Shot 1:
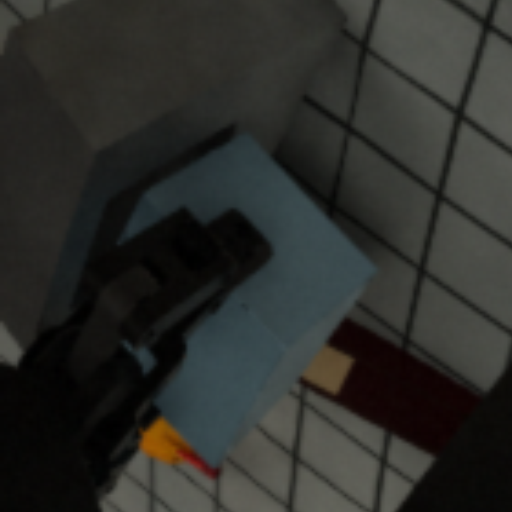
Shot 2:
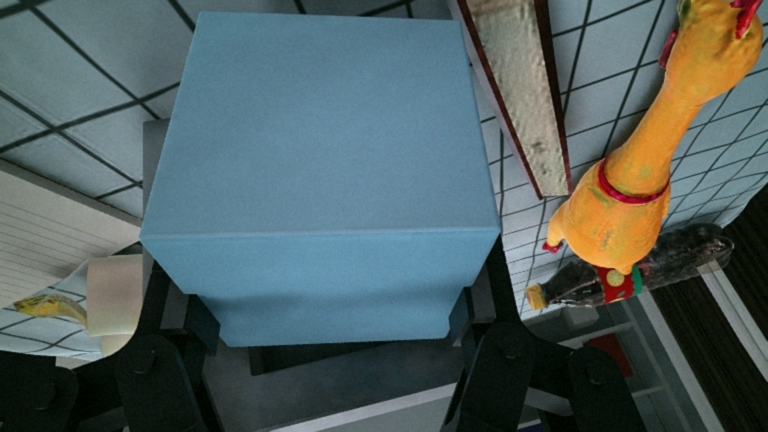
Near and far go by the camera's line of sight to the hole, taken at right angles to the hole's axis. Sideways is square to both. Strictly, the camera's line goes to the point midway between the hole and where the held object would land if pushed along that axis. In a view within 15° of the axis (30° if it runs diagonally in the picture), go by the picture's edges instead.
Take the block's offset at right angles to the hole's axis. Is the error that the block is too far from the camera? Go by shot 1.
Yes

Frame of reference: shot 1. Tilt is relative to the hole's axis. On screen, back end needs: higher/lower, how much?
Lower, 3°

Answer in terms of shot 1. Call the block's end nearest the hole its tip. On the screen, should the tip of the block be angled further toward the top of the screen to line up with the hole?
Yes

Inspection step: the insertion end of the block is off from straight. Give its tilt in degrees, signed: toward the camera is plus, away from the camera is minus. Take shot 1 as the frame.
3°
